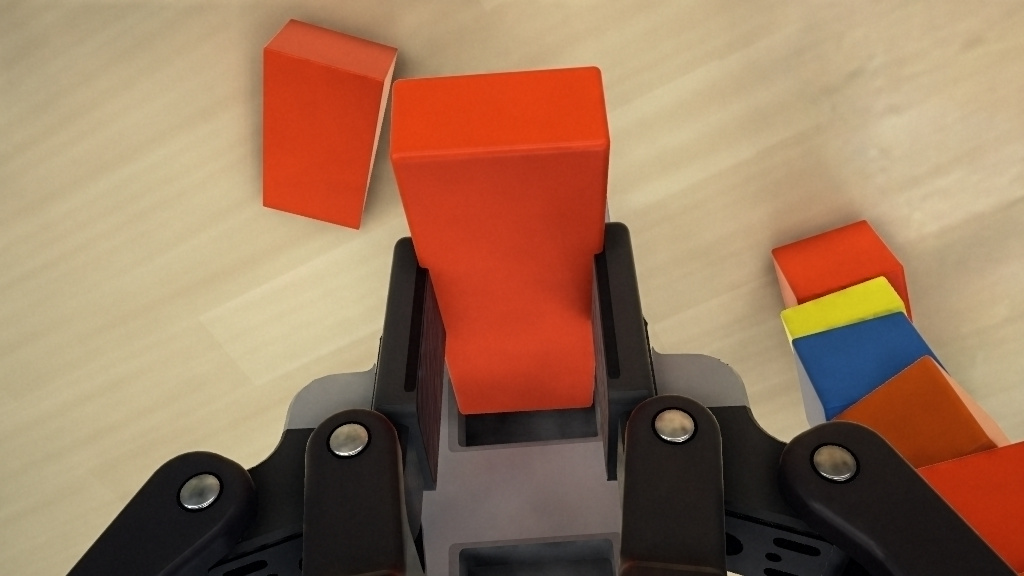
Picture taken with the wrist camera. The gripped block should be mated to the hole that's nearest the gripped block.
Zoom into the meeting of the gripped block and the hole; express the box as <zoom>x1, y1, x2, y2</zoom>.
<zoom>190, 0, 730, 540</zoom>
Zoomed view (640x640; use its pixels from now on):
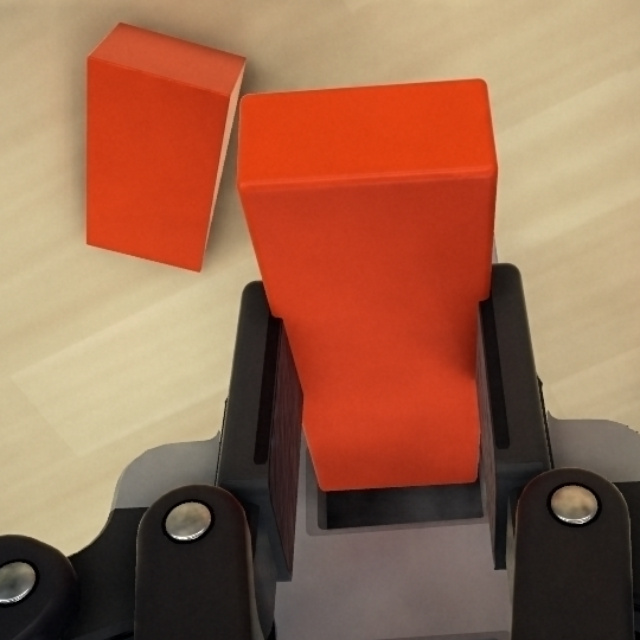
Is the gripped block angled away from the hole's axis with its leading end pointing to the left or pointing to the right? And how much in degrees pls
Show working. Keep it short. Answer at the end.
Leading end at (396, 452)
50 mm back along its center line: (382, 310)
If it were straight, that would be at (372, 298)
The difference has a component of 8.0 px to the right
At about 6.79 px/mm, that's 8.0 / 6.79 = 1.2 mm
Its tail end leans asin(1.2 / 50) = 1° that way, so its leading end points to the left
Final answer: 1° left
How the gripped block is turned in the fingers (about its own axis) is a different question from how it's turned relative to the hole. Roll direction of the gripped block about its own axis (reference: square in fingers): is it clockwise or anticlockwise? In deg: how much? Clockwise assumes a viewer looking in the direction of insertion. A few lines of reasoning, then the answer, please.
Across its leading end, its midline runs from (319, 457) to (474, 448)
Square in the fingers, that would run from (319, 455) to (474, 449)
So it's rolled about 1° anticlockwise
Final answer: 1° anticlockwise
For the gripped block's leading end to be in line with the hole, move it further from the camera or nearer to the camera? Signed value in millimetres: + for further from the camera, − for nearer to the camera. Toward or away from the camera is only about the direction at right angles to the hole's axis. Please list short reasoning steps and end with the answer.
Leading end at (396, 452), hole at (399, 482)
Gap along the axis ≈ 4.3 mm
Pushed straight in, it lands at (398, 462)
Its miss has a component of 19.5 px further from the camera
Scale that way ≈ 4.72 px/mm
Offset = 19.5 / 4.72 = 4.1 mm
Final answer: -4.1
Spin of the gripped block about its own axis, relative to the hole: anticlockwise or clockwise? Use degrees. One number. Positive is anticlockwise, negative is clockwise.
0
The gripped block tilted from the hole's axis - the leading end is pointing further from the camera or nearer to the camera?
further
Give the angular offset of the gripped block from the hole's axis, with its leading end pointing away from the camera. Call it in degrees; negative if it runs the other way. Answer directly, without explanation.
3
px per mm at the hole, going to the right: 5.3
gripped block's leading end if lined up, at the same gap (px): (397, 472)
